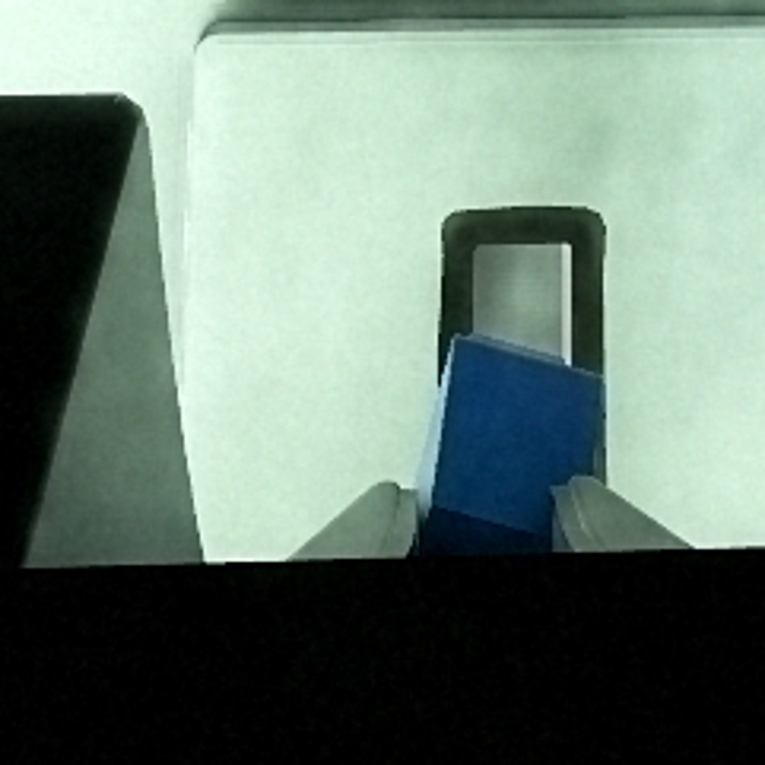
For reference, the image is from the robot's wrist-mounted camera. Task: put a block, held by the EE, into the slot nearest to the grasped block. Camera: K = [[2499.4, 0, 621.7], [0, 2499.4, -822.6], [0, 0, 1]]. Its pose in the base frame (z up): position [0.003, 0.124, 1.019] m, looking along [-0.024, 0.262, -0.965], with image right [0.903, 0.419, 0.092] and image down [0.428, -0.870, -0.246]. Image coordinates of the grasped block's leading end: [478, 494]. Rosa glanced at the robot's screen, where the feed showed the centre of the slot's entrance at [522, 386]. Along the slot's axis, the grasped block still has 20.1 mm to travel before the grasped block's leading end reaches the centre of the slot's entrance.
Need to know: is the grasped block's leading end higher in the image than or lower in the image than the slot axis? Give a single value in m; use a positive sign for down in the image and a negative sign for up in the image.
0.0023

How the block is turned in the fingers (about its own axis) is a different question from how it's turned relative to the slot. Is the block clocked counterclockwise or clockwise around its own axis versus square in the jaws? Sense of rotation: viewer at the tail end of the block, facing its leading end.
Clockwise

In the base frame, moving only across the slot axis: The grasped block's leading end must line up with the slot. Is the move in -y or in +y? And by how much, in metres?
+y, 0.0037 m

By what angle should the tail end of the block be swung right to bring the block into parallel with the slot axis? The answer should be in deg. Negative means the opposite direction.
1

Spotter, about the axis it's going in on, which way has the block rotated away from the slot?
Clockwise

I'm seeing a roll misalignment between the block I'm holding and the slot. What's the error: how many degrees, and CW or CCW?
15° CW

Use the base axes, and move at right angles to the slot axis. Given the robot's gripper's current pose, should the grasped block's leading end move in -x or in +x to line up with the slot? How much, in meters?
+x, 0.0026 m

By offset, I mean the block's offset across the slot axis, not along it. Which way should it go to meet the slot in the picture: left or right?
Right

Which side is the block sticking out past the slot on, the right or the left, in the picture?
left

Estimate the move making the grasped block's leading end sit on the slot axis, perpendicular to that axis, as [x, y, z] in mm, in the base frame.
[2.6, 3.7, 0.0]

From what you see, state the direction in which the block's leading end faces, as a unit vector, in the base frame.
[0.02, 0.02, -1.00]
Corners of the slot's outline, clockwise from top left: [472, 244], [573, 242], [573, 530], [469, 533]
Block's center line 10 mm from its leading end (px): [480, 538]
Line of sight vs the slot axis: 12°
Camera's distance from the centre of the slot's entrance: 20.3 cm
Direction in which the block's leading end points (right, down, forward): [-0.07, 0.24, 0.97]
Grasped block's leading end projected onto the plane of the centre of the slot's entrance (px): [468, 421]
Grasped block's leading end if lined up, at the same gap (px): [538, 453]
